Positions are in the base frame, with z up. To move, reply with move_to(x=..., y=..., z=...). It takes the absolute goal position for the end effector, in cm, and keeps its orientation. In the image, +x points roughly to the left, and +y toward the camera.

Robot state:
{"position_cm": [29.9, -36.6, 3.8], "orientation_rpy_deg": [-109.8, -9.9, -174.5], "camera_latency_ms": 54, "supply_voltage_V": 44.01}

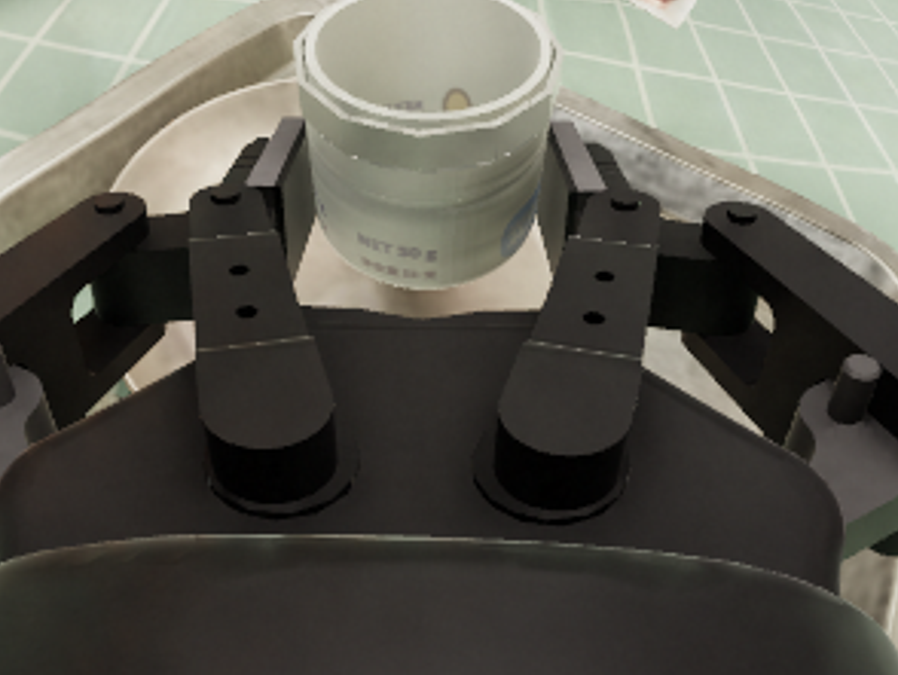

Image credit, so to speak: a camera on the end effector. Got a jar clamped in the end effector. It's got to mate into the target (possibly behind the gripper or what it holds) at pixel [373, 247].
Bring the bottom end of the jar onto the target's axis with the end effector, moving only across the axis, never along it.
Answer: move_to(x=30.9, y=-37.2, z=3.8)
